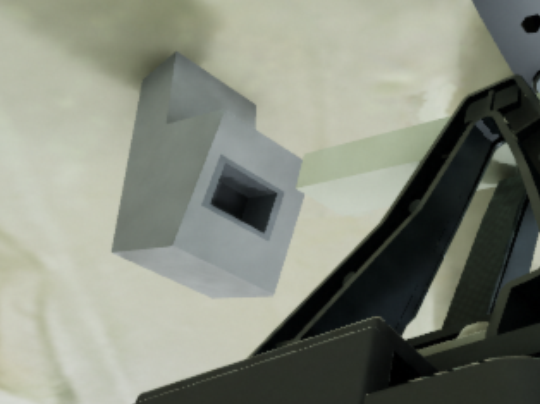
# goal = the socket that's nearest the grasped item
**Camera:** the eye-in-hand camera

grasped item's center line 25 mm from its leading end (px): (404, 167)
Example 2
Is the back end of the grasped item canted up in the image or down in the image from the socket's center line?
up
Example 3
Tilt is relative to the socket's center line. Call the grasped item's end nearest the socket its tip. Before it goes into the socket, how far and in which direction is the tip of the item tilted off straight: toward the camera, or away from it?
3.4° toward the camera
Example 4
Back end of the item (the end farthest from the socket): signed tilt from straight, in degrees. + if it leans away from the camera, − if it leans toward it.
3.4°
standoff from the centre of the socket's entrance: 30 mm
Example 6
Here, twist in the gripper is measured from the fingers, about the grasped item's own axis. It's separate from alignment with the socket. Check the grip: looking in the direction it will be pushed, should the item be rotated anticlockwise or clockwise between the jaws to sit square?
It should be rotated clockwise between the jaws.
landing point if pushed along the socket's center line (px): (245, 197)
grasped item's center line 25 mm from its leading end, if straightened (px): (401, 173)
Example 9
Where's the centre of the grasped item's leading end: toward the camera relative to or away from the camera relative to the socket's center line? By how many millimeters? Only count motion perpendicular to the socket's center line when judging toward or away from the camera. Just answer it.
0 mm
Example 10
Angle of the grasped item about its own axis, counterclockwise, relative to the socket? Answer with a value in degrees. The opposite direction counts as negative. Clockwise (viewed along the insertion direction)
+1.3
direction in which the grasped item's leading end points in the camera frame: [-0.79, 0.25, 0.56]
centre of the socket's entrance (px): (245, 198)
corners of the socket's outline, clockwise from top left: (225, 162), (277, 193), (264, 233), (210, 204)
